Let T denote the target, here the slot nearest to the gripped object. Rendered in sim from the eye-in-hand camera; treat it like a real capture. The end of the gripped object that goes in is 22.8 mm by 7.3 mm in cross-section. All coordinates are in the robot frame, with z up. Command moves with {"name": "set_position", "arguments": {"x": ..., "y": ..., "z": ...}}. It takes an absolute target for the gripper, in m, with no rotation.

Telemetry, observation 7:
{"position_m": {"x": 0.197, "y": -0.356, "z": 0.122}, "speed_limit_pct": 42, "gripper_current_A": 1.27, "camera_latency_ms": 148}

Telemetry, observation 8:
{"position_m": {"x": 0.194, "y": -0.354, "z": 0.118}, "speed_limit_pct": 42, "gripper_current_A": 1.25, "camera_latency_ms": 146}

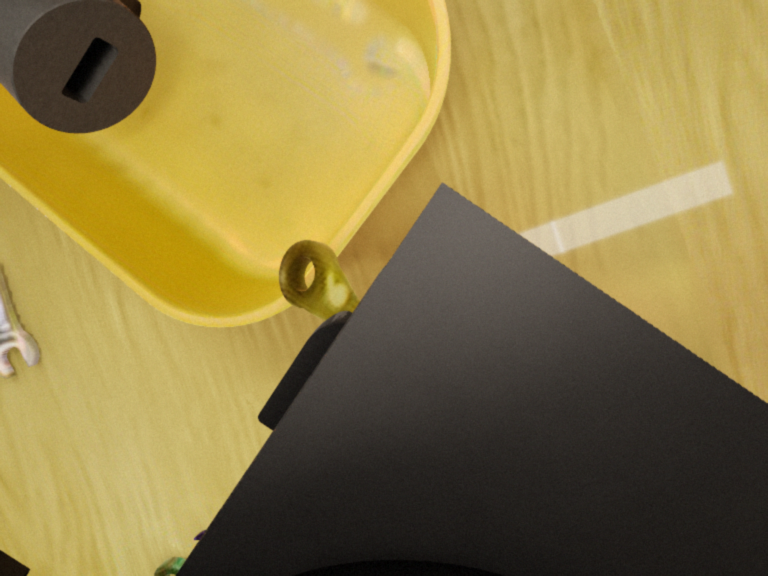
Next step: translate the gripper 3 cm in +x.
{"name": "set_position", "arguments": {"x": 0.224, "y": -0.354, "z": 0.118}}
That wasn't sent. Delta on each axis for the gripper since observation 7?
{"x": -0.003, "y": 0.002, "z": -0.004}
